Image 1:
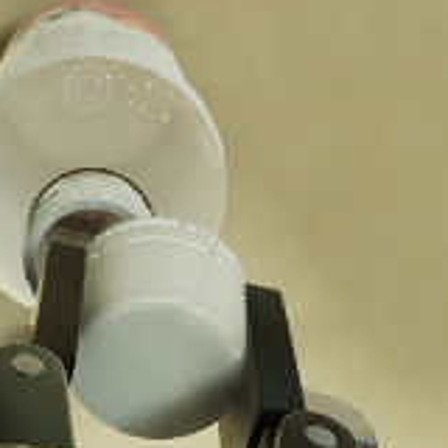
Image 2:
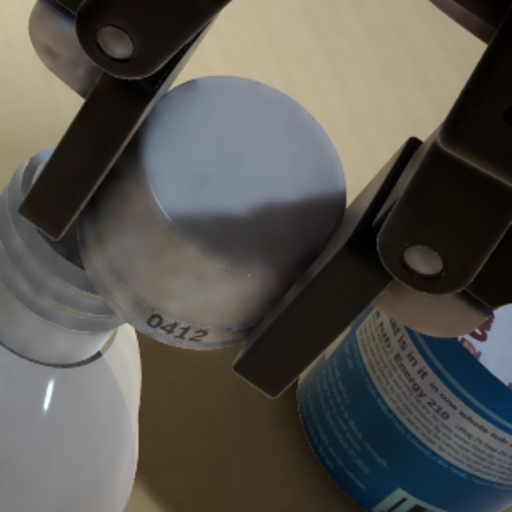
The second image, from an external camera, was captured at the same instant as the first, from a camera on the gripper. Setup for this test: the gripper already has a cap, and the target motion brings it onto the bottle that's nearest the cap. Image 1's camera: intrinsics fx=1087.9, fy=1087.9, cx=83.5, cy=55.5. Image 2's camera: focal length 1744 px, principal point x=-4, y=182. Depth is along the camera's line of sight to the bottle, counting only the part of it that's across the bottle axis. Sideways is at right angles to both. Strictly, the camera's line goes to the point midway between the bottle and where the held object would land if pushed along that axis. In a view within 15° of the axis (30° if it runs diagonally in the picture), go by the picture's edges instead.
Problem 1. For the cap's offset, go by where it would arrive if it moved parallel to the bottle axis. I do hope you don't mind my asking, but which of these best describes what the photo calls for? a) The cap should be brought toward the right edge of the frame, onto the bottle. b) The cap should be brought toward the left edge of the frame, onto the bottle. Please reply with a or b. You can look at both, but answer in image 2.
b
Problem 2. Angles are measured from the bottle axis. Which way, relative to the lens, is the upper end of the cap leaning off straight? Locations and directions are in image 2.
Toward the lens
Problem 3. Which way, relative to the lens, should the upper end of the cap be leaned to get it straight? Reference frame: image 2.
Away from the lens
